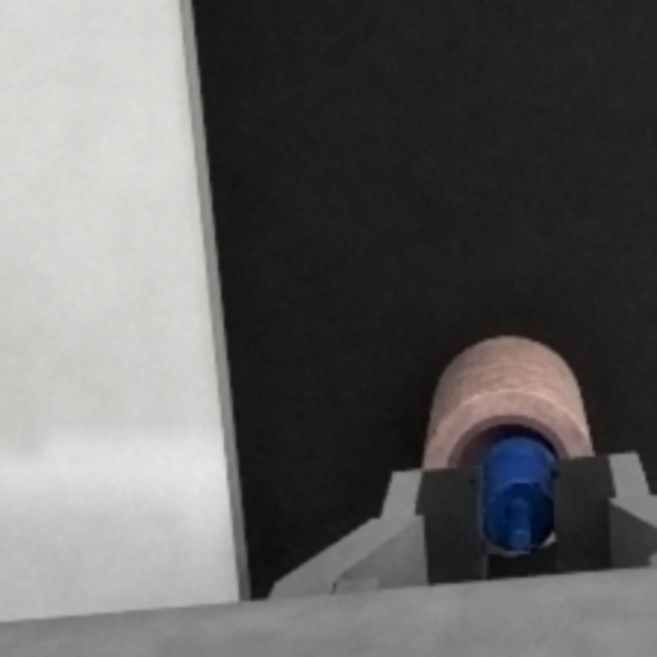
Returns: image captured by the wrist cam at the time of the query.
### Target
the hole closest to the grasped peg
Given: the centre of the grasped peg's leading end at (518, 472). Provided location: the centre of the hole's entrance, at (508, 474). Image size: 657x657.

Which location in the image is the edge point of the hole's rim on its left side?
(455, 477)
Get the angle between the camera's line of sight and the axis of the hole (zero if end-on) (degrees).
26 deg
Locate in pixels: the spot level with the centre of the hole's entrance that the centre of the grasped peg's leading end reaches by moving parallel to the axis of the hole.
(518, 463)
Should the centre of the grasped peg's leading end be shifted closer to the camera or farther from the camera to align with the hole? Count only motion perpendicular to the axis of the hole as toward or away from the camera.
Farther
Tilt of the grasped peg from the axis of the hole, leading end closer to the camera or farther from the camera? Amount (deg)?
Closer, 1 deg
